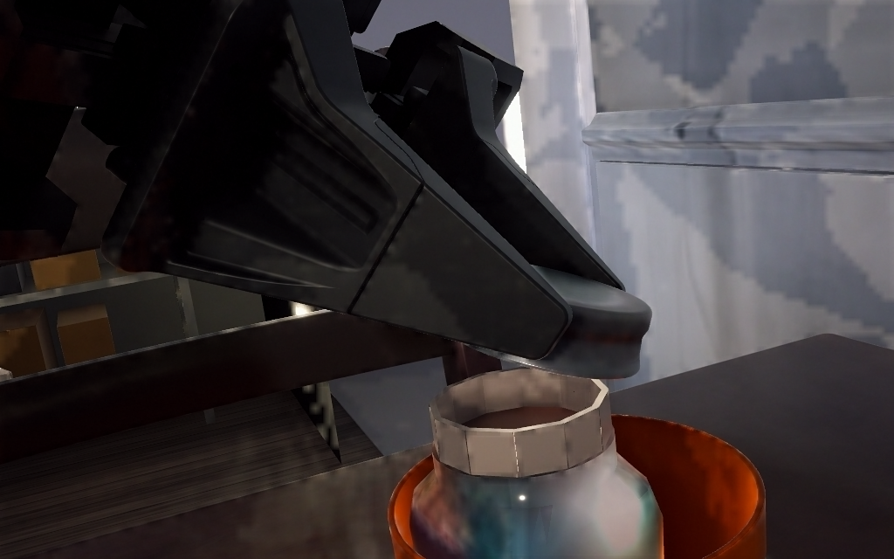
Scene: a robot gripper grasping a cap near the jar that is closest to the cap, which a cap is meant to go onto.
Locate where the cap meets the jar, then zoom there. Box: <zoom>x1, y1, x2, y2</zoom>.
<zoom>390, 189, 760, 559</zoom>
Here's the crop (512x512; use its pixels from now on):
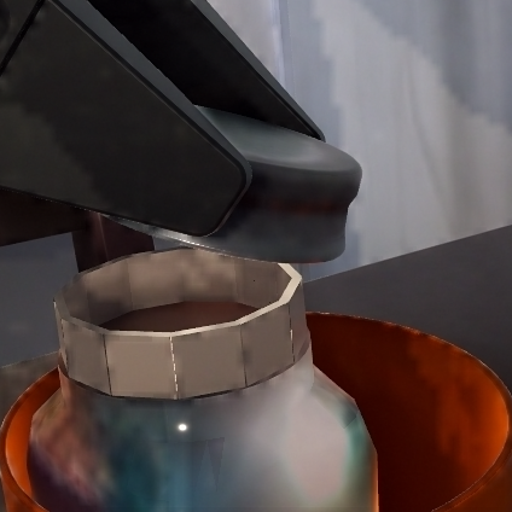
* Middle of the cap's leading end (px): (204, 213)
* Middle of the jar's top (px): (175, 286)
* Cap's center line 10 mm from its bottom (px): (219, 150)
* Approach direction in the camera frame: [0.13, 0.97, 0.21]
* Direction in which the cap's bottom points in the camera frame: [-0.21, 0.96, 0.18]
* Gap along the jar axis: 8 mm
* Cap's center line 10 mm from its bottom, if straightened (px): (197, 149)
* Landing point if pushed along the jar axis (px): (210, 264)
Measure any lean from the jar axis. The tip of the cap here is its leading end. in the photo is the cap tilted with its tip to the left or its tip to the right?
left
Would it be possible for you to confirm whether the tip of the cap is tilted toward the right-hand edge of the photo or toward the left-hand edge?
It is tilted toward the left-hand edge.
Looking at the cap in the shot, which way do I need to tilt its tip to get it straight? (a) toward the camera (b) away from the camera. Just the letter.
b
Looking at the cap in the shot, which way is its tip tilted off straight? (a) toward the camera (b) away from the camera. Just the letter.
a
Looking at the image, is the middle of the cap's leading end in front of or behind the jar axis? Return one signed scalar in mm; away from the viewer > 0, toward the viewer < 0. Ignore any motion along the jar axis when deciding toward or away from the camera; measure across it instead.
+8
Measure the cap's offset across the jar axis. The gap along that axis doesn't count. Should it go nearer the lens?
Yes
